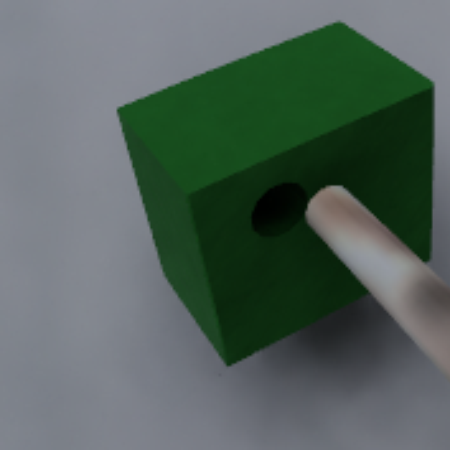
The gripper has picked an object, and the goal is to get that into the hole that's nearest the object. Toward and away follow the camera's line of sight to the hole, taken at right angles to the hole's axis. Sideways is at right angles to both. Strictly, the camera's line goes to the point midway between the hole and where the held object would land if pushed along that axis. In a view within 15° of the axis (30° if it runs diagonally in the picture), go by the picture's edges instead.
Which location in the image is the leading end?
[327, 206]

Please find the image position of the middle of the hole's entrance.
[279, 210]

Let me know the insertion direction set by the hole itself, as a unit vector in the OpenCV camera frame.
[-0.48, -0.55, 0.69]

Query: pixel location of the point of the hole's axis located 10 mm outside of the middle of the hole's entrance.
[310, 243]

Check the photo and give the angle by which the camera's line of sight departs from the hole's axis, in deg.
46.8°

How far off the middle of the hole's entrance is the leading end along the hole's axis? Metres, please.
0.0058 m

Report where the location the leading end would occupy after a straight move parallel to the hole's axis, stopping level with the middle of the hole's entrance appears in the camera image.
[309, 189]

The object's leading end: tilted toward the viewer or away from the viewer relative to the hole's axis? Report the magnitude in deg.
toward, 0.9°

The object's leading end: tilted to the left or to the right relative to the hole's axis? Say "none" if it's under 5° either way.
none
